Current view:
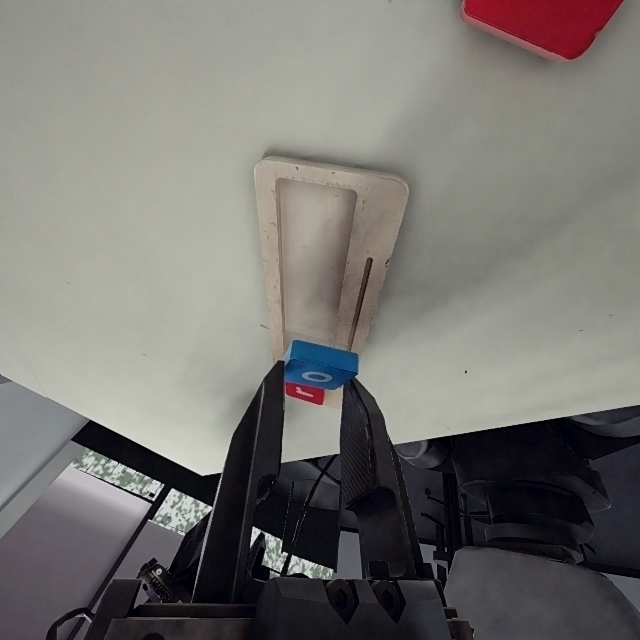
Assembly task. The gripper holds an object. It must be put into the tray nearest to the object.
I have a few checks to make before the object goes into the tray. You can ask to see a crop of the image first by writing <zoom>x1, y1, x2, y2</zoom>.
<zoom>150, 90, 530, 470</zoom>
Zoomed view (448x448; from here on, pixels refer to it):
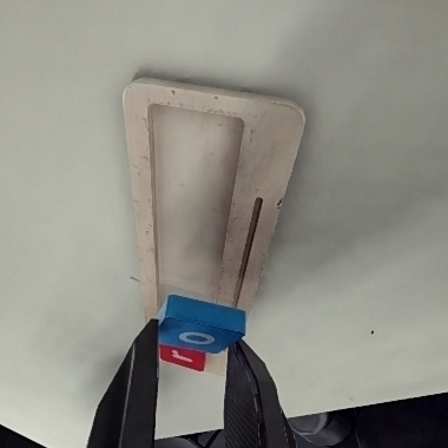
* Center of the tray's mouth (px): (186, 258)
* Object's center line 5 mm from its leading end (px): (196, 328)

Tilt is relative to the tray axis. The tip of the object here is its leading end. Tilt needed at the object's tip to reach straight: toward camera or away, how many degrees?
Away, 12°

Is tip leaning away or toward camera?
toward

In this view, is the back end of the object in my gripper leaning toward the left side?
No

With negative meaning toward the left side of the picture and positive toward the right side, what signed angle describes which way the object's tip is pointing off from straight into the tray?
-15°

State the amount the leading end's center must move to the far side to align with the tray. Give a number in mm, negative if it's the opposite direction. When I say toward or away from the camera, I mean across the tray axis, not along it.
-2.0

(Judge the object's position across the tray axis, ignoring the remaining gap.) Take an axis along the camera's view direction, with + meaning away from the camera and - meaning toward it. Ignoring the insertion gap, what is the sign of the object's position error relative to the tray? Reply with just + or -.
+
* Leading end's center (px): (197, 316)
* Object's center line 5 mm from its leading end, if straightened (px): (193, 326)
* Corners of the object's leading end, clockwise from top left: (169, 292), (249, 311), (218, 335), (152, 322)

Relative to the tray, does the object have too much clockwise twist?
Yes.

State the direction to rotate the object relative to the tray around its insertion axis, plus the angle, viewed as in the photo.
counterclockwise, 18°

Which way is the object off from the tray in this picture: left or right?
right

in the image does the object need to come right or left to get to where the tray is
left
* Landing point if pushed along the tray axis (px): (213, 273)
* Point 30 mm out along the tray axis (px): (164, 303)
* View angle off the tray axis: 44°
